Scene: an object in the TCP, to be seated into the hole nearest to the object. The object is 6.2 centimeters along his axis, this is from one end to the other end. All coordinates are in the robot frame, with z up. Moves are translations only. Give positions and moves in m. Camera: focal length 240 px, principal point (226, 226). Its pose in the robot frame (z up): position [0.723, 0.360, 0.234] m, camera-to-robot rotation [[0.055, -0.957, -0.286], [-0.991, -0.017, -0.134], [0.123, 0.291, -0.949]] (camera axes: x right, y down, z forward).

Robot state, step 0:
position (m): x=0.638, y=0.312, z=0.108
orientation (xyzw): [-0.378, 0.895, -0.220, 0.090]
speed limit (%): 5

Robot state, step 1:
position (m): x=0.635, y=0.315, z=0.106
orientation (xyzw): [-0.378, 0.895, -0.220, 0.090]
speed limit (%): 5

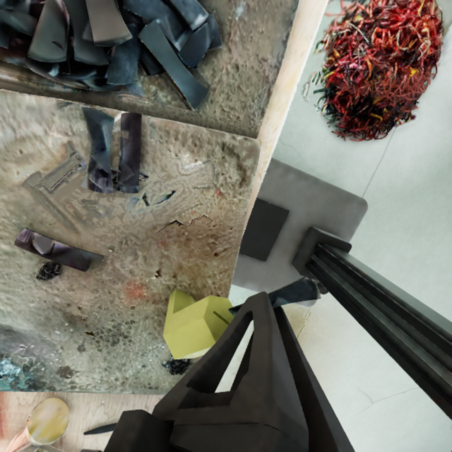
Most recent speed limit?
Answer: 5%
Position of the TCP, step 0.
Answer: x=0.638, y=0.312, z=0.108
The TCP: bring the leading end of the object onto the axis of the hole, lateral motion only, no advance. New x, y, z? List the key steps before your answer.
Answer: Now at x=0.635, y=0.315, z=0.106
Move by x=0.003, y=0.006, z=0.004
x: 0.635 + 0.003 = 0.638
y: 0.315 + 0.006 = 0.321
z: 0.106 + 0.004 = 0.110
So: x=0.638, y=0.321, z=0.110
